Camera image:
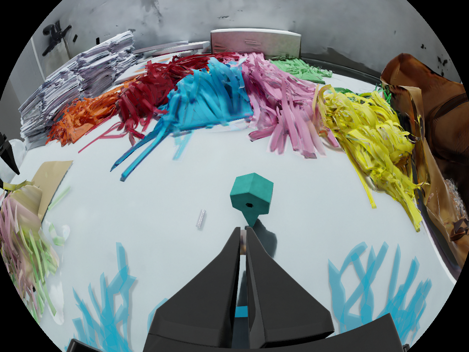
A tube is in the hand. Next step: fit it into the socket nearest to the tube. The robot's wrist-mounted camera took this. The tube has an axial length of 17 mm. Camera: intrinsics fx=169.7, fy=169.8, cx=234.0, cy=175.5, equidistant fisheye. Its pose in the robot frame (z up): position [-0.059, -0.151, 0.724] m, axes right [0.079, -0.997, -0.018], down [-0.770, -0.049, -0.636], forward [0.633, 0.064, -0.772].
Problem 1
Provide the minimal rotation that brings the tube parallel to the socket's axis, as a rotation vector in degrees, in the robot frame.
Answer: [2, 9, -14]

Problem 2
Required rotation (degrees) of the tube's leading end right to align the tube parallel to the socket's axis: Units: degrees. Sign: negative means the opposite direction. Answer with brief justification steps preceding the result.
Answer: Leading end at (243, 230)
10 mm back along its center line: (243, 245)
If it were straight, that would be at (239, 243)
The difference has a component of 3.9 px right
At about 1.53 px/mm, that's 3.9 / 1.53 = 2.5 mm
Its back end leans asin(2.5 / 10) = 14° that way, so its leading end points left
=> +14

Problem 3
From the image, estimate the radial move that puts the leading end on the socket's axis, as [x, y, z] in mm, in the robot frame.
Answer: [0.1, 0.3, 6.8]

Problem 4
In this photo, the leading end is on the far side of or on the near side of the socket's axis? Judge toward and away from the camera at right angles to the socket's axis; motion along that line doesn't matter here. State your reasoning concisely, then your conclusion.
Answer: Leading end at (243, 230), socket at (249, 205)
Gap along the axis ≈ 16.3 mm
Pushed straight in, it lands at (249, 210)
Its miss has a component of 4.6 px to the far side
Scale that way ≈ 0.68 px/mm
Offset = 4.6 / 0.68 = 6.8 mm
=> far side

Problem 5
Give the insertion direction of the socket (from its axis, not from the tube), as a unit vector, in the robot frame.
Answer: [0.98, -0.21, 0.00]

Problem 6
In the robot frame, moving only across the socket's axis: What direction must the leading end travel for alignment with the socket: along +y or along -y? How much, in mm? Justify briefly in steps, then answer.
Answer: Move right ≈ -0.8 mm, along [-0.21, -0.97, -0.08]
Move to the far side ≈ -6.7 mm, along [0.02, 0.08, -1.00]
y: -0.8 × -0.97 + -6.7 × 0.08 = 0.2 mm
=> +y, 0.2 mm

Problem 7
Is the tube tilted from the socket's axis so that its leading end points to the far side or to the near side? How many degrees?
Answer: near side, 9°

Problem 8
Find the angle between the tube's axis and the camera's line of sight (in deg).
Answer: 78°

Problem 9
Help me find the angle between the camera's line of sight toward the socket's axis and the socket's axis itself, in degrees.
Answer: 61°
